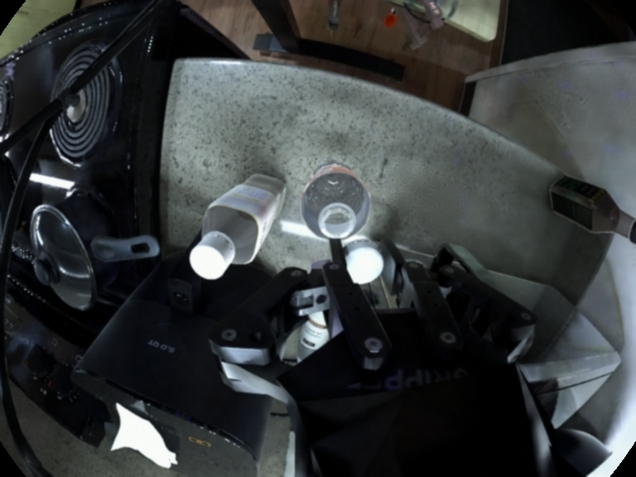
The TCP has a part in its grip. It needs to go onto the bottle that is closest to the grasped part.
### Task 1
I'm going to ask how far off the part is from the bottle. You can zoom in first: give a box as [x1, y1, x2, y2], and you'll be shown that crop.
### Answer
[310, 180, 430, 300]
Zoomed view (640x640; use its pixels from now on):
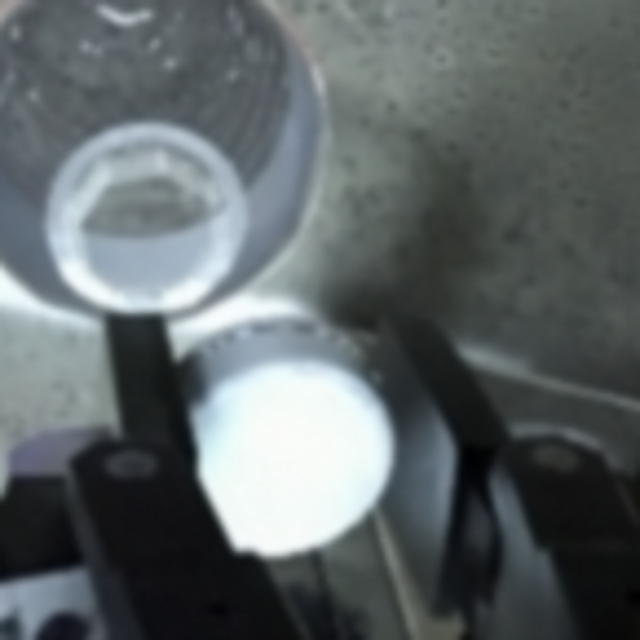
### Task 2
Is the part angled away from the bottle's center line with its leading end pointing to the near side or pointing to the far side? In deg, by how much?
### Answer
near side, 3°
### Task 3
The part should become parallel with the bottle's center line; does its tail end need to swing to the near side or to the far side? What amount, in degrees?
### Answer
near side, 3°
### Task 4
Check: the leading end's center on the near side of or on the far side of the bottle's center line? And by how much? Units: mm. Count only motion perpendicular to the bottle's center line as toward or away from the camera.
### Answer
far side, 14 mm
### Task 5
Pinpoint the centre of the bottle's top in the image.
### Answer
(148, 243)
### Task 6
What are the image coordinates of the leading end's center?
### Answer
(267, 415)
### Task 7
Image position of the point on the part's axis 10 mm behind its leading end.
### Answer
(281, 458)
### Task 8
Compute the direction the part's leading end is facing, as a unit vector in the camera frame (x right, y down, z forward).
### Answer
[-0.03, -0.44, 0.90]
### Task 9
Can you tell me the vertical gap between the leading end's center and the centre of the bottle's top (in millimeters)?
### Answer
28 mm
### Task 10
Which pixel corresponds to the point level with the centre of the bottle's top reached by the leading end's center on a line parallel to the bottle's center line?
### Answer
(244, 321)
